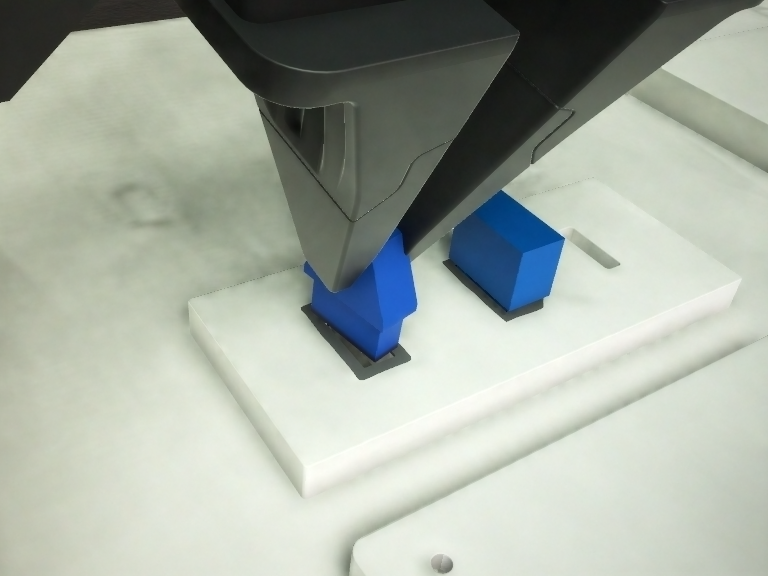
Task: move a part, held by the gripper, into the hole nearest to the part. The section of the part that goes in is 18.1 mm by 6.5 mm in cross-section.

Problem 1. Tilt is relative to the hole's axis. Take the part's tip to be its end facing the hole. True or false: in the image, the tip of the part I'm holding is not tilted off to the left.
False

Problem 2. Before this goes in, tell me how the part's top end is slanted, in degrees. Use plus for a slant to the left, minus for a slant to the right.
-2°

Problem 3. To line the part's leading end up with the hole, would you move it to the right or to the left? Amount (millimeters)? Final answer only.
0 mm

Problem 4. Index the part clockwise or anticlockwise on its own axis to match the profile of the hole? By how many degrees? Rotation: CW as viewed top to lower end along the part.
Clockwise, 14°

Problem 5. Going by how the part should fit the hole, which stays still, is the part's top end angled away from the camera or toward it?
The top end is angled 4 degrees toward the camera.

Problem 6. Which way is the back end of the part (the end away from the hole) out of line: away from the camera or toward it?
Toward it

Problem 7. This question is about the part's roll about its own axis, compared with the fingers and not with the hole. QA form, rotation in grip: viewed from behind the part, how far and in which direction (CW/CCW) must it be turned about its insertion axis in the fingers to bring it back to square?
11° CW

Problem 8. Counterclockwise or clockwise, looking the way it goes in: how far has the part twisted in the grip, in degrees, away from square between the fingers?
counterclockwise, 11 degrees

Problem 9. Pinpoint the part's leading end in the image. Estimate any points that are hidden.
(353, 328)

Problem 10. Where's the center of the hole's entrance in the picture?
(354, 332)

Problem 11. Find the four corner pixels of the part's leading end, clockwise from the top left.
(310, 310), (333, 296), (397, 347), (374, 362)

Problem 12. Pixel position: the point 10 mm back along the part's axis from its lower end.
(359, 291)

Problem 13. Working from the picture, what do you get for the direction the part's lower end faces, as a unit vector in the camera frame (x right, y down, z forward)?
[-0.13, 0.73, 0.67]

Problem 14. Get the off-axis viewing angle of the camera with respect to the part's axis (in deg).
45°

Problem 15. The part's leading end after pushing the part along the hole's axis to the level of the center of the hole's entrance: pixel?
(353, 333)
